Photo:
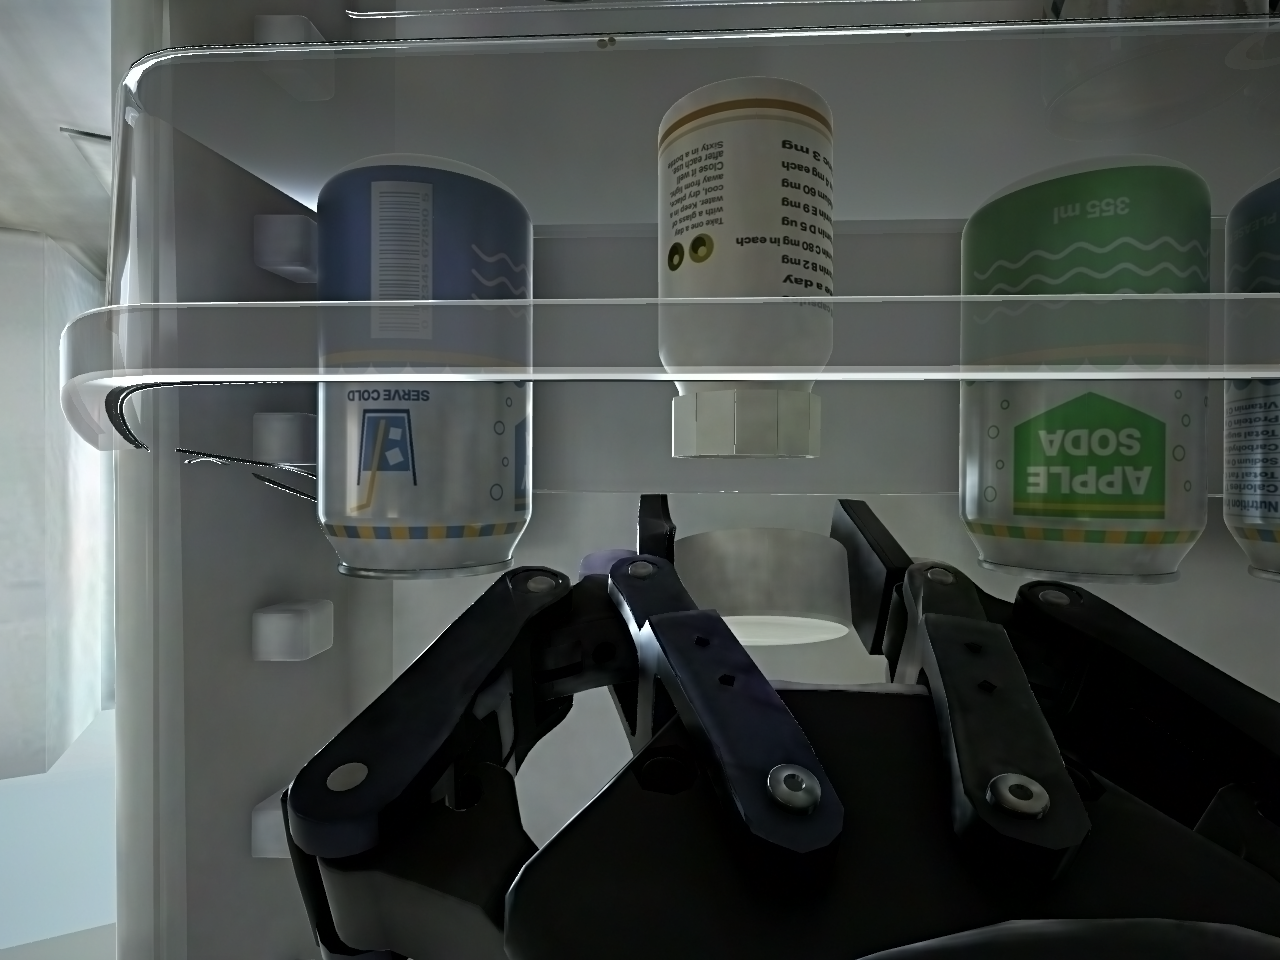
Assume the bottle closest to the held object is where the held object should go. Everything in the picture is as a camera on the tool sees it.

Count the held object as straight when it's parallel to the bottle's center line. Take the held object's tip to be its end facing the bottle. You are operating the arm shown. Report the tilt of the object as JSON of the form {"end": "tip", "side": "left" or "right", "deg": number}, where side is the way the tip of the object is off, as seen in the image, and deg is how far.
{"end": "tip", "side": "left", "deg": 3}
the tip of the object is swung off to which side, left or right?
left
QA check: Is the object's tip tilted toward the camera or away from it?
The tip is tilted 23° away from the camera.
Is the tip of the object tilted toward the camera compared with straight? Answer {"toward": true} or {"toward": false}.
{"toward": false}
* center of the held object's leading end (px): (751, 555)
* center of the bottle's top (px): (744, 457)
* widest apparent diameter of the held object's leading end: 185 px
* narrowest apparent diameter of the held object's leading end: 50 px
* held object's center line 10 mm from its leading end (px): (753, 595)
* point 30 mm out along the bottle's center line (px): (742, 572)
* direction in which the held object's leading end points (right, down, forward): [0.03, -0.93, 0.37]
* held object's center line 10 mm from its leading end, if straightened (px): (751, 596)
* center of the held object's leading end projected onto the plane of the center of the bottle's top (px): (752, 456)
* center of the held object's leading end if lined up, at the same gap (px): (743, 549)
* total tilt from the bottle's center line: 23 deg
